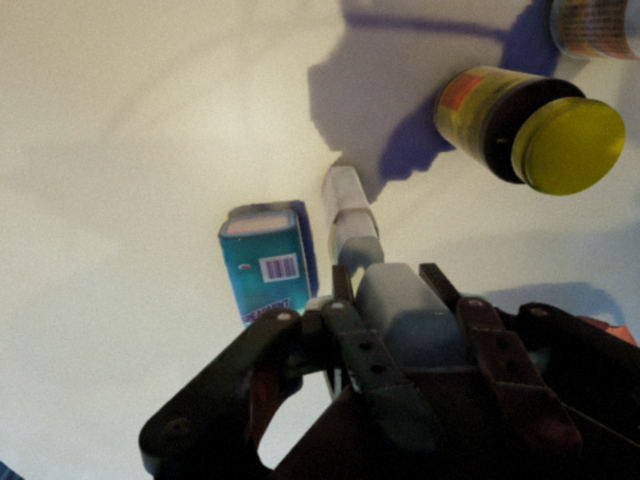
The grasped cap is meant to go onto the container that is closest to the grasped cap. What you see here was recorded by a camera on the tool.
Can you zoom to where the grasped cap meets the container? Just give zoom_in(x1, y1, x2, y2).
zoom_in(230, 170, 480, 420)
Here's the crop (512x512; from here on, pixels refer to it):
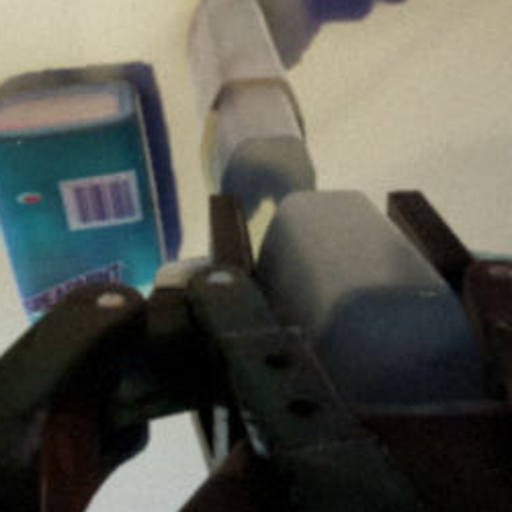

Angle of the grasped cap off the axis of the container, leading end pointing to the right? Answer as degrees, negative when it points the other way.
-5

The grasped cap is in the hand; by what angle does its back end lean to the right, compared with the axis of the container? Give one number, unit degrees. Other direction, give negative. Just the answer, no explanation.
+5

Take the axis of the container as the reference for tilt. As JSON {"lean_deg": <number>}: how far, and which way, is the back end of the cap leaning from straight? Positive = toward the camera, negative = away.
{"lean_deg": 15}

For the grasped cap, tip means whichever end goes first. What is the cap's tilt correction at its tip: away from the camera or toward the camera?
The tip needs 15° toward the camera.

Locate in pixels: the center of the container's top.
[267, 207]

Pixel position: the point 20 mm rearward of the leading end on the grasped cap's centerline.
[348, 346]

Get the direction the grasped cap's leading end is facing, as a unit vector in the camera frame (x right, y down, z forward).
[-0.05, -0.25, 0.97]

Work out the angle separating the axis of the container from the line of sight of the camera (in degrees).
36

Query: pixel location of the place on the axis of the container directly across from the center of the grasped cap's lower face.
[291, 301]

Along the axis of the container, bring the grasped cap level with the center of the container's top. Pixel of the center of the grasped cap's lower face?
[293, 201]
